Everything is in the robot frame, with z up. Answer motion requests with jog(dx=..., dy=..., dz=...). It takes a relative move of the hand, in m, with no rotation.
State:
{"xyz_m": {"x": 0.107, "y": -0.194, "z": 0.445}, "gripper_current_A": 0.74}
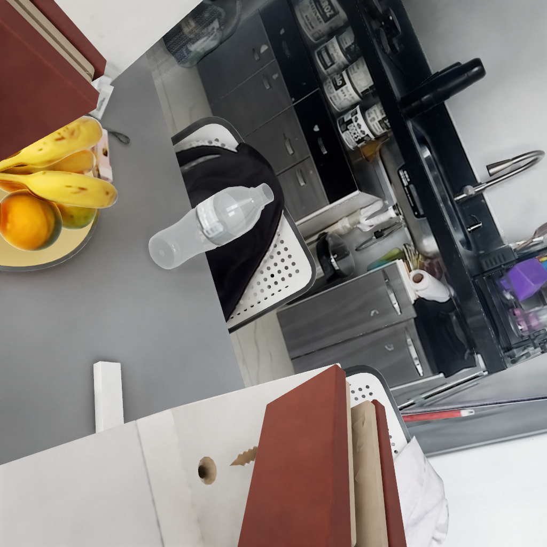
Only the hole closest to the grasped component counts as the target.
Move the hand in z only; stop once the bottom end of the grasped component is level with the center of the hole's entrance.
jog(dx=0.000, dy=0.000, dz=-0.011)
